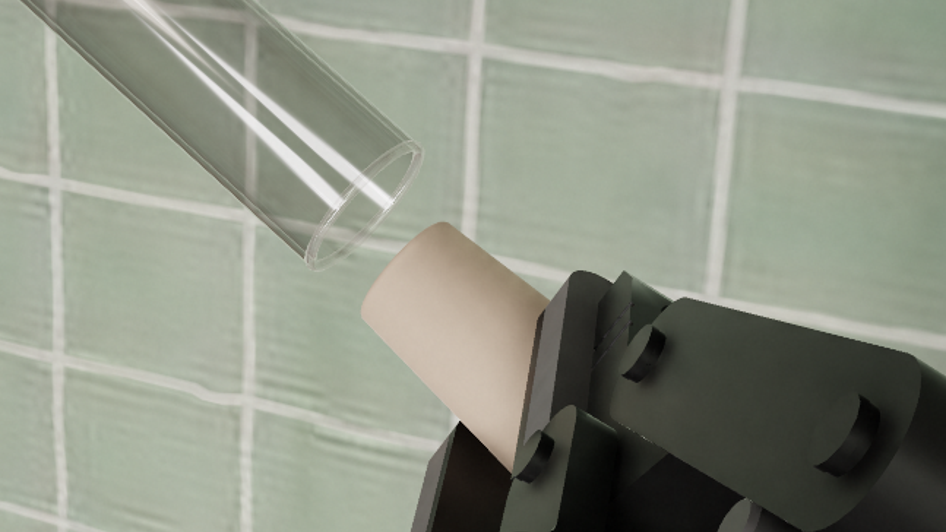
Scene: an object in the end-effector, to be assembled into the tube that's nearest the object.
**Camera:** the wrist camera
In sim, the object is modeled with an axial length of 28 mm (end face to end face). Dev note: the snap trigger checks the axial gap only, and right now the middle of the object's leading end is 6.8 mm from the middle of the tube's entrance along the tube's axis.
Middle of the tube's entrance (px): (369, 210)
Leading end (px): (402, 268)
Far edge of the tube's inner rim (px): (381, 221)
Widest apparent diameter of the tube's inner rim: 146 px
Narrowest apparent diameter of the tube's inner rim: 36 px
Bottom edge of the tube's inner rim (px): (320, 264)
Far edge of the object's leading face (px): (413, 277)
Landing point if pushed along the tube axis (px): (361, 230)
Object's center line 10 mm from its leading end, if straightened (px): (463, 323)
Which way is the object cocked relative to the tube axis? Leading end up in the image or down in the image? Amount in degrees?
0°
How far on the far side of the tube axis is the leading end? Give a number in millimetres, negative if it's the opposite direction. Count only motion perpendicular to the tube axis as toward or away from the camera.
4
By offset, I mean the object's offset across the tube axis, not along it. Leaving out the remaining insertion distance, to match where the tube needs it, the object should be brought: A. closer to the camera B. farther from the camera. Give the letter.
A
